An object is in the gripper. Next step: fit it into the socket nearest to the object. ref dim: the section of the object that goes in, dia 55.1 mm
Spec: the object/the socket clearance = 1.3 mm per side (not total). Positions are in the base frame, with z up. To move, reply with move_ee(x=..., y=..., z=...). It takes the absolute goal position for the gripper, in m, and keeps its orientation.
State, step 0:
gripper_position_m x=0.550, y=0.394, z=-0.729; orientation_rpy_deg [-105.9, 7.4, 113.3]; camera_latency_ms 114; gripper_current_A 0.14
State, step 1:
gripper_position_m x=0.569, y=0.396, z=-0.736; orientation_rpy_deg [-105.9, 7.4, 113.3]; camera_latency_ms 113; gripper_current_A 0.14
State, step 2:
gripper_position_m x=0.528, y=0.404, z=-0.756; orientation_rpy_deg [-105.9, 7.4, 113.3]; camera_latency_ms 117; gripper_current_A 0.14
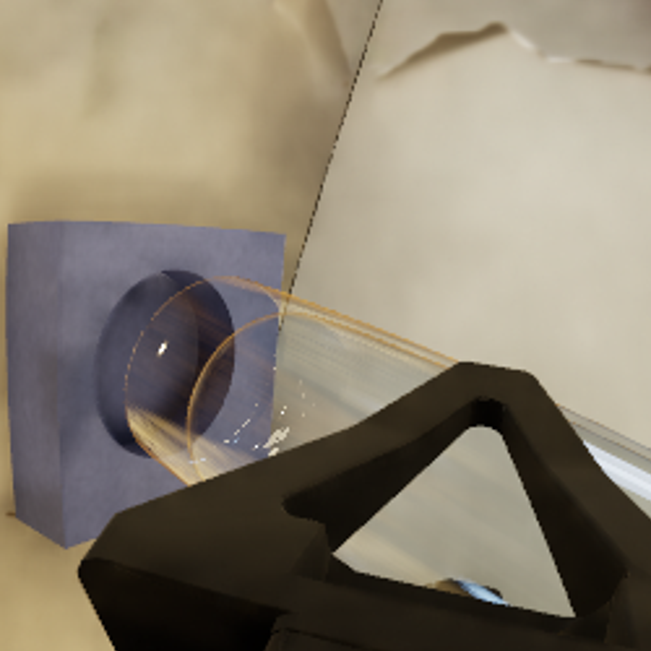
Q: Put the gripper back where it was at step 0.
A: move_ee(x=0.550, y=0.394, z=-0.729)
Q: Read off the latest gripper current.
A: 0.14 A
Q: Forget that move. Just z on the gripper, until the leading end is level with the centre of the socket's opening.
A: move_ee(x=0.528, y=0.404, z=-0.777)
